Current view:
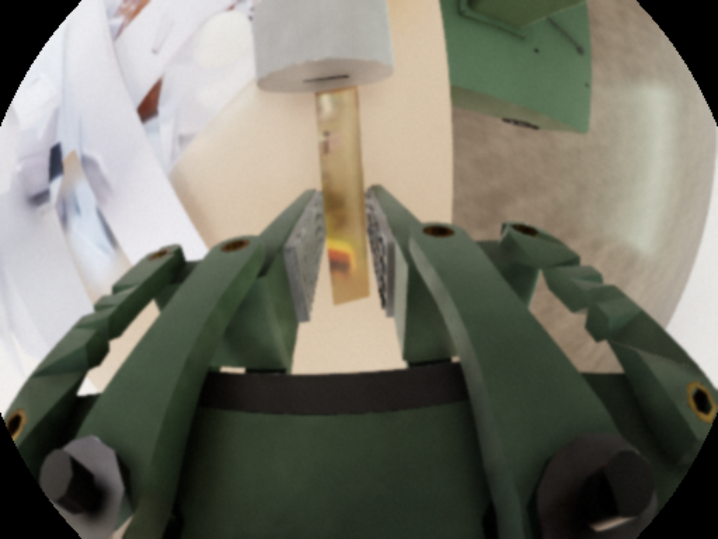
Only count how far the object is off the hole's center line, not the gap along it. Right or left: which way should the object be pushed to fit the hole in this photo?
It should be pushed to the left.
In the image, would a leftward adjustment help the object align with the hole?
Yes
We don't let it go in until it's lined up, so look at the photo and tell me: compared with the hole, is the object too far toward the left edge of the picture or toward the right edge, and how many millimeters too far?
Toward the right edge, 4.2 mm
